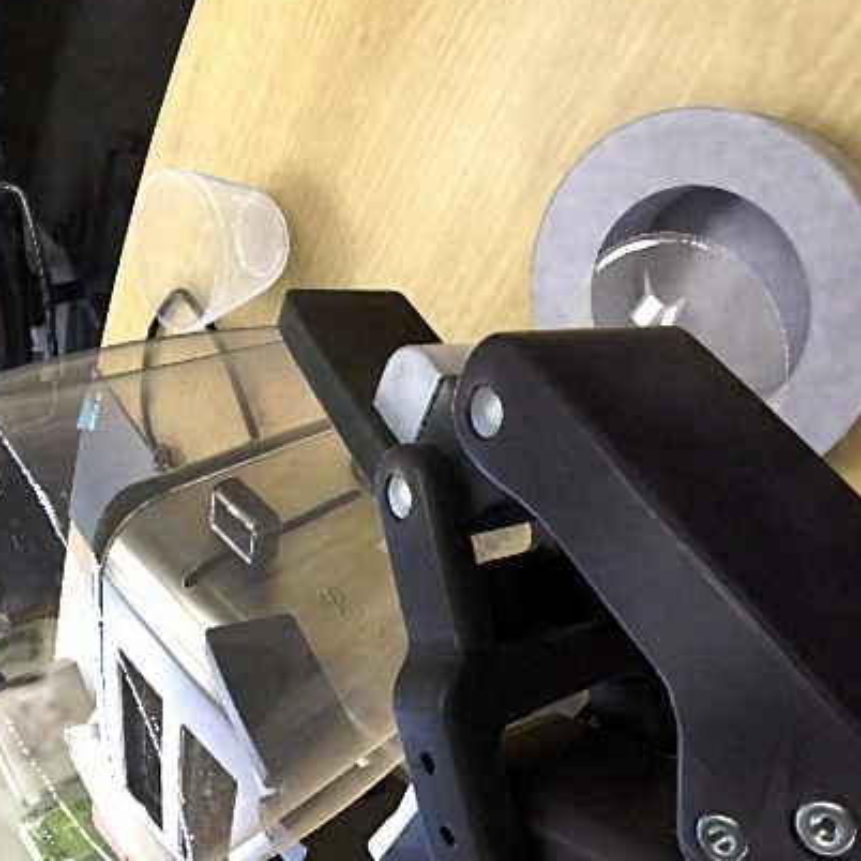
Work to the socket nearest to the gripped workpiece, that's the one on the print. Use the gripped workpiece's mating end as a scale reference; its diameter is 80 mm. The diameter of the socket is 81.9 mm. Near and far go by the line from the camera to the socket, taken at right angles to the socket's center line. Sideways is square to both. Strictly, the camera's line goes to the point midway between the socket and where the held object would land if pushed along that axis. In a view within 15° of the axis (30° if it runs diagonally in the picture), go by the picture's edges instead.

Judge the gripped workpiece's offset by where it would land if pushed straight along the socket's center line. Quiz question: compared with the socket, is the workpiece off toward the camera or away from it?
Away from it

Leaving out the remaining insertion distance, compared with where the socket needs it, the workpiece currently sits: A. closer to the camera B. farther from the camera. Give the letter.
B

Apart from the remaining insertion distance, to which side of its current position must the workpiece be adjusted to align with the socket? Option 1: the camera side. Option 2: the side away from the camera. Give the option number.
1

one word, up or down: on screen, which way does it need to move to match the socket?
up

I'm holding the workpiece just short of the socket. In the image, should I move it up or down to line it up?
up
